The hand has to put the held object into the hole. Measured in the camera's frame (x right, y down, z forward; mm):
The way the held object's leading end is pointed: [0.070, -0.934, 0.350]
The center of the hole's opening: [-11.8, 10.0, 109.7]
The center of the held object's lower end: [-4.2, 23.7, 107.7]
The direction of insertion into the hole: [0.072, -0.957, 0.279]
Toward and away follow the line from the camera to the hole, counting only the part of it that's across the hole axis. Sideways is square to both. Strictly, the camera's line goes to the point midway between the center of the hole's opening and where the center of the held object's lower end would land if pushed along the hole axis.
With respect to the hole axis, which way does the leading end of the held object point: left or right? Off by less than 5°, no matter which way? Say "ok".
ok

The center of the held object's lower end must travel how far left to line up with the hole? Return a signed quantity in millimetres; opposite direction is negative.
9

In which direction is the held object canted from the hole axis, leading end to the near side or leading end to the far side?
far side

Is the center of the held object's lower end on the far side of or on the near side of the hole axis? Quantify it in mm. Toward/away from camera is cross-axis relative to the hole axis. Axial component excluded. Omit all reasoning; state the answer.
1 mm to the far side
